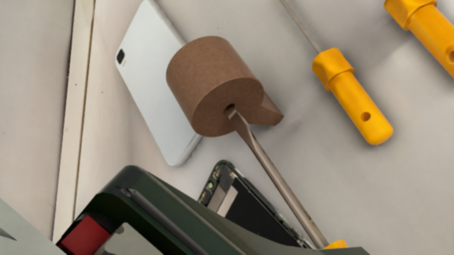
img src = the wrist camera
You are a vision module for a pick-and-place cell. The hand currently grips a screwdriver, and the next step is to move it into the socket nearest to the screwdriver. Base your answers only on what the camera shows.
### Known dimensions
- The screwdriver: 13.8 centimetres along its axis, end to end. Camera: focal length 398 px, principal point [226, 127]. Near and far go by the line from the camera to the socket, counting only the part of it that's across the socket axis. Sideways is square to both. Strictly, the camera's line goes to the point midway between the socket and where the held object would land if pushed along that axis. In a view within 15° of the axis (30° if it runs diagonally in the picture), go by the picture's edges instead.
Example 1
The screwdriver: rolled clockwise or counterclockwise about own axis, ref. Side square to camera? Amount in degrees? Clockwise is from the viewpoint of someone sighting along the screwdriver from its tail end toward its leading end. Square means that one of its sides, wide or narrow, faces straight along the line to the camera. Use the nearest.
Unclear from this view: probably between 16° counterclockwise and 45° counterclockwise. I'd look again from closer, or from another side.
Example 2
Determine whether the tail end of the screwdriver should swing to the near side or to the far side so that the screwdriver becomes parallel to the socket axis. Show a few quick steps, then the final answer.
Leading end at [232, 113]
50 mm back along its center line: [284, 189]
If it were straight, that would be at [282, 187]
The difference has a component of 2.4 px to the far side
At about 0.83 px/mm, that's 2.4 / 0.83 = 2.9 mm
Its tail end leans asin(2.9 / 50) = 3° that way, so its leading end points to the near side
Final answer: Near side
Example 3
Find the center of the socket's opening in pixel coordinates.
[229, 109]
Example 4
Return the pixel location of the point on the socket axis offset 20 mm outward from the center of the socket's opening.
[247, 135]
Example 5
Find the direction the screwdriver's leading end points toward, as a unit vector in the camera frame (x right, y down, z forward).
[-0.47, -0.72, 0.50]
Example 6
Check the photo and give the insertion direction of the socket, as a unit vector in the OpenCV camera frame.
[-0.45, -0.70, 0.55]
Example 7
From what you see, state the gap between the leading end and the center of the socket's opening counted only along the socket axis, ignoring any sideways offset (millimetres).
3.7 mm
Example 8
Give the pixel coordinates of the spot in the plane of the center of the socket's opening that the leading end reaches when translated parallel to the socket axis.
[228, 108]
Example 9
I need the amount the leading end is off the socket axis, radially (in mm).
0.7 mm
